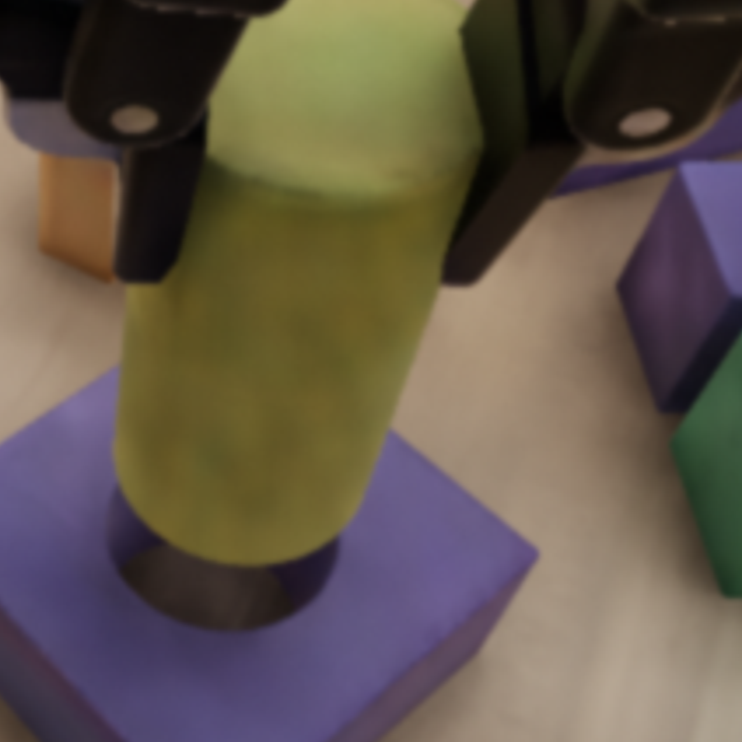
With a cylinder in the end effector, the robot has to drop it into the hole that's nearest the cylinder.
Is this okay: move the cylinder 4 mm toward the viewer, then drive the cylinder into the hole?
No. That move goes the wrong way. Shift the cylinder 4 mm away from the viewer. Then push it straight in.
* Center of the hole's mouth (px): (221, 527)
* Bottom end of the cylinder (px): (239, 456)
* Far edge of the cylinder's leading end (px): (261, 358)
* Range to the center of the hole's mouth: 23.4 cm
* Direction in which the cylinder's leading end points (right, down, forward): [0.01, 0.57, 0.82]
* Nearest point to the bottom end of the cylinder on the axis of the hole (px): (241, 435)
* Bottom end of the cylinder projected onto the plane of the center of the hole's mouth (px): (219, 547)
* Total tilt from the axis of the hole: 1°
